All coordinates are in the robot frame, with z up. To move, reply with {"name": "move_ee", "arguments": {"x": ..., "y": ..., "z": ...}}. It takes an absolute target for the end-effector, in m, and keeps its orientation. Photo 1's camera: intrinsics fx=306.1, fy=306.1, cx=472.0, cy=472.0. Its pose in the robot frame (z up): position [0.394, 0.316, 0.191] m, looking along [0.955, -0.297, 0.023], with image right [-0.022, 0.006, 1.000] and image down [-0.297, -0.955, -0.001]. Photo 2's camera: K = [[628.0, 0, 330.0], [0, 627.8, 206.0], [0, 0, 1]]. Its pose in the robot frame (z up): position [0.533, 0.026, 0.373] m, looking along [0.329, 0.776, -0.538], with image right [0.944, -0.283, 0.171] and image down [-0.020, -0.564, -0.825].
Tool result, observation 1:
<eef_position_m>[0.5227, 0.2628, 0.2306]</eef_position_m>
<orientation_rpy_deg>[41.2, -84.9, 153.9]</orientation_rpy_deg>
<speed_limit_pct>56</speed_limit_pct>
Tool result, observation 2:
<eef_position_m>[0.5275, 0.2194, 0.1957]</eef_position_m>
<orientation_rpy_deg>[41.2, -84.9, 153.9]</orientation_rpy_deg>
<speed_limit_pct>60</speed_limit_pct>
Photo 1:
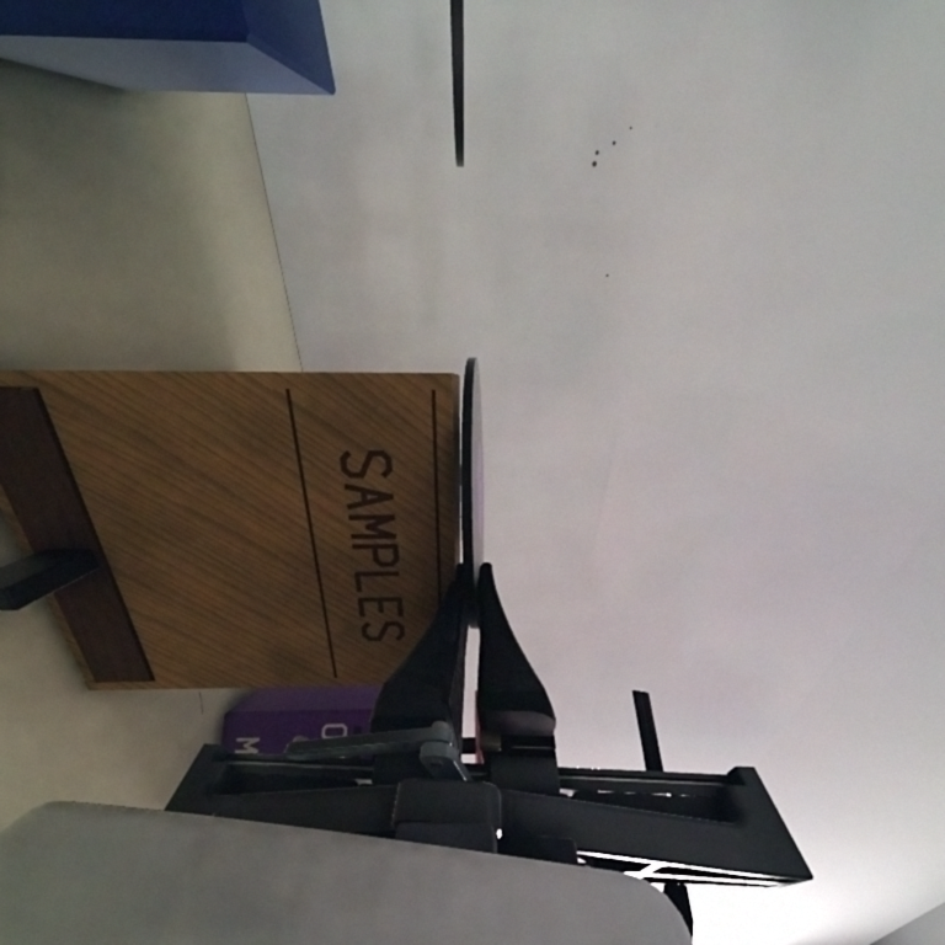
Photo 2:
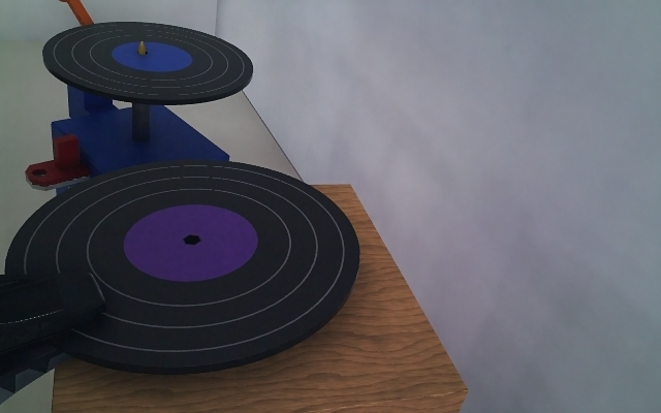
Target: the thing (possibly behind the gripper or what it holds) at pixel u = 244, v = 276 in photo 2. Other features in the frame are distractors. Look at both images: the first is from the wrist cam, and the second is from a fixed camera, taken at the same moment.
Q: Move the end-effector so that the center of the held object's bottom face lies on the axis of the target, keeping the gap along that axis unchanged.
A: {"name": "move_ee", "arguments": {"x": 0.5502, "y": 0.2088, "z": 0.1957}}
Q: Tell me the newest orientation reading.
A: [41.2, -84.9, 153.9]
